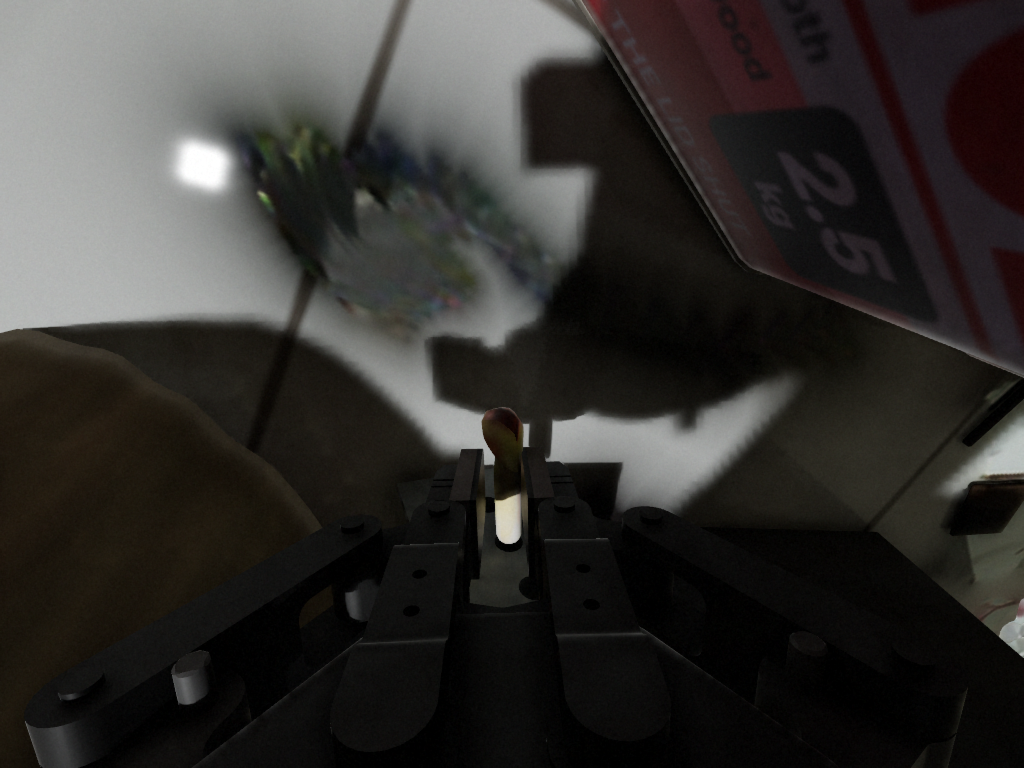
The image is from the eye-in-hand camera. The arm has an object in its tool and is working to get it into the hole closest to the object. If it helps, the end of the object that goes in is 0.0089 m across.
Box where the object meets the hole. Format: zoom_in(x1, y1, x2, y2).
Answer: zoom_in(430, 440, 570, 580)
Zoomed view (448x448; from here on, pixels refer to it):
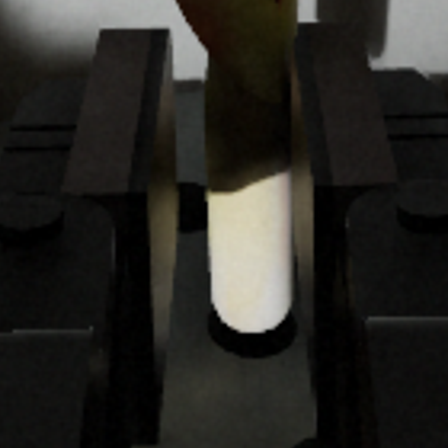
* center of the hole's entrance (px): [251, 325]
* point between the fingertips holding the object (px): [233, 148]
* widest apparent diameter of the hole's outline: 90 px
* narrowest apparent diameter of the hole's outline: 62 px
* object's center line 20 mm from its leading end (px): [249, 179]
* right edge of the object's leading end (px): [292, 307]
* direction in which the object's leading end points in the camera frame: [0.02, 0.82, 0.58]
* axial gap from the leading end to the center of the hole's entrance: 2 mm
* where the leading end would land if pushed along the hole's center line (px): [251, 322]
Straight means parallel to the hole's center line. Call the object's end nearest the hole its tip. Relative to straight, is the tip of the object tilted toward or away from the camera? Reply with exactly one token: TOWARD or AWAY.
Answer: AWAY
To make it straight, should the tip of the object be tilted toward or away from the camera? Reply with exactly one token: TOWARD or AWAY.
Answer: TOWARD
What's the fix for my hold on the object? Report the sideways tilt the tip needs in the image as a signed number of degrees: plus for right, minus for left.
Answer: -4.9°
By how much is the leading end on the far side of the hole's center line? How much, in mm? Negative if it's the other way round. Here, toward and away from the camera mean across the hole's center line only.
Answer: 1
